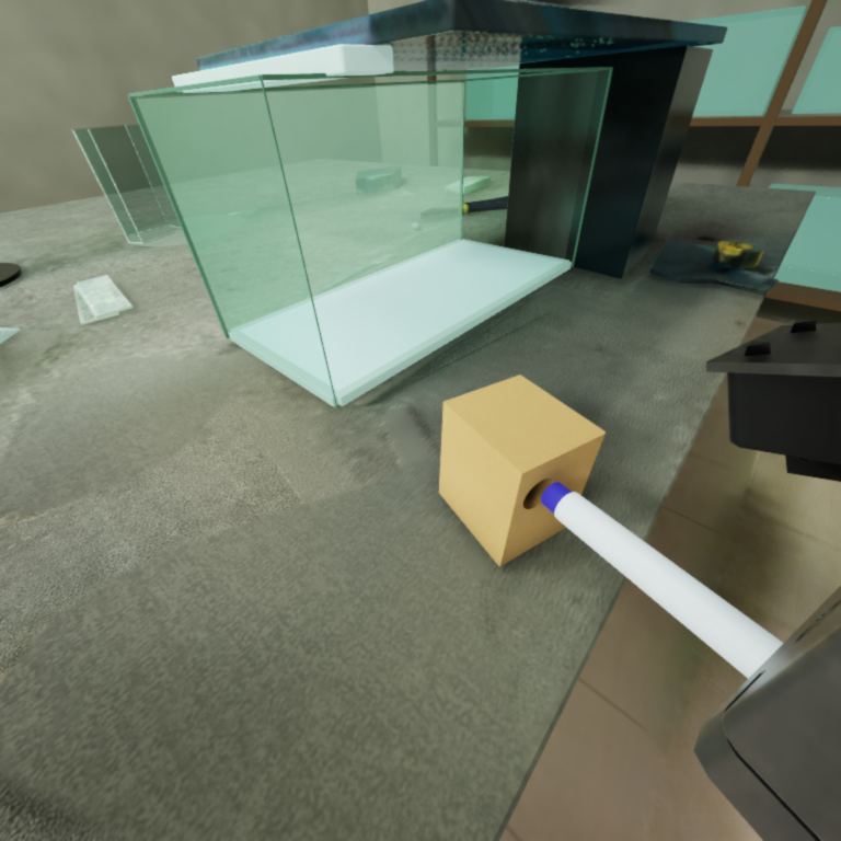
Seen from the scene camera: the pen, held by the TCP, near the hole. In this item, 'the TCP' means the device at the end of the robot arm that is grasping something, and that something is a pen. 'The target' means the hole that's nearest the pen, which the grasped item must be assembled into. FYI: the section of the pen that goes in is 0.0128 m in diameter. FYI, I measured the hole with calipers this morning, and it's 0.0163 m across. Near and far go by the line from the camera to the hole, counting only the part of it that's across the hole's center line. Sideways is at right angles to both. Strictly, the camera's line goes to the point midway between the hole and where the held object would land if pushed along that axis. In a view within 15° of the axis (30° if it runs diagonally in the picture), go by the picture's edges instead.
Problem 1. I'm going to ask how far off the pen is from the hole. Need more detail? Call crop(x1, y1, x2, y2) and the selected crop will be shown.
crop(490, 420, 670, 600)
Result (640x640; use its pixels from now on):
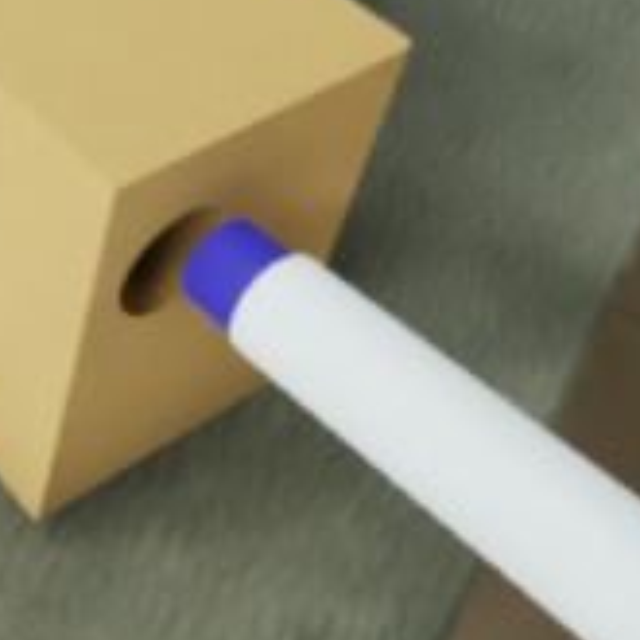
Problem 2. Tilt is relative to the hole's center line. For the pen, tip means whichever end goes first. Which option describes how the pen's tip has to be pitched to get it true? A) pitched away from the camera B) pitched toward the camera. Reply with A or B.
B
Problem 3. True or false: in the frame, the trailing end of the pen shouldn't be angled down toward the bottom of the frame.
False
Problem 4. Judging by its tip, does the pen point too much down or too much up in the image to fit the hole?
down
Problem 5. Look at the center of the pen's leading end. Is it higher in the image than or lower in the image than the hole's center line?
higher
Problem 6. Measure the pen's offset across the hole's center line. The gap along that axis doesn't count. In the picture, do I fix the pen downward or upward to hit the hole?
Fix it downward in the picture.
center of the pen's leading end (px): (217, 258)
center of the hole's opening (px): (174, 261)
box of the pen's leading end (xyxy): [179, 216, 254, 299]
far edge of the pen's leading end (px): (235, 275)
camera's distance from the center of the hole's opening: 16.8 cm
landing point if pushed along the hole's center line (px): (194, 238)
